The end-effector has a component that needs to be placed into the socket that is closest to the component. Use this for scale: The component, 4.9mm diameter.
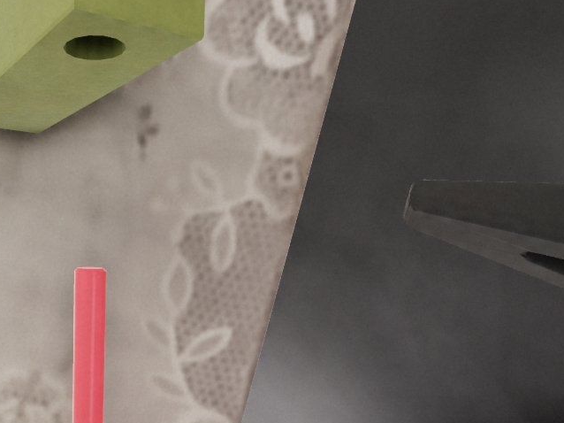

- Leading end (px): (90, 267)
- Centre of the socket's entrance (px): (94, 48)
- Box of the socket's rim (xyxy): [63, 35, 125, 59]
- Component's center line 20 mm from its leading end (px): (88, 395)
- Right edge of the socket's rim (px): (126, 48)
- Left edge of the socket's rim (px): (63, 48)
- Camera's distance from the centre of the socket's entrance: 10.3 cm
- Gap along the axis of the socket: 33.6 mm
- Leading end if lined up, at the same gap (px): (91, 268)
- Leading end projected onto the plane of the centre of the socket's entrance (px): (93, 39)
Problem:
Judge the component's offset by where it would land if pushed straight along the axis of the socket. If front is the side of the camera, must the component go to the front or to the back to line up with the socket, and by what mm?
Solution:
To the back, 3.4 mm.
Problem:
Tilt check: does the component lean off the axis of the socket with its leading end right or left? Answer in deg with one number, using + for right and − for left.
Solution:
0
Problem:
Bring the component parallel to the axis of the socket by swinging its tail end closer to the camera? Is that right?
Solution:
Yes
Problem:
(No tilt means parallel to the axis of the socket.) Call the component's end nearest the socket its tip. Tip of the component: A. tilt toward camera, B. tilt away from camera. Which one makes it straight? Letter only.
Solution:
B
